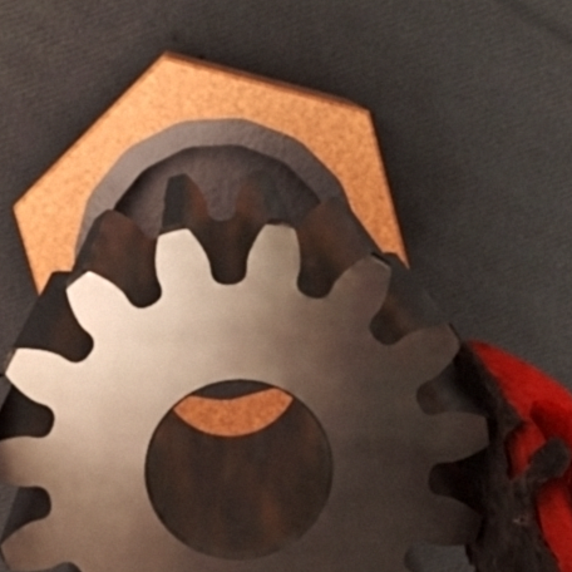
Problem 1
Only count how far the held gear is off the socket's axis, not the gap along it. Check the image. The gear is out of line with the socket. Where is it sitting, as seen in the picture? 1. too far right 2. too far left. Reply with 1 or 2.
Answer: 2
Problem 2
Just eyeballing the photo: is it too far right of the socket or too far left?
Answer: It's too far left.
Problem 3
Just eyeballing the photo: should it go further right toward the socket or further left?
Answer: It should go further right.
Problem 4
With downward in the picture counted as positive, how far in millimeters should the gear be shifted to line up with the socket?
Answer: +10 mm
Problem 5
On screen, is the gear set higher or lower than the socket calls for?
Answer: higher
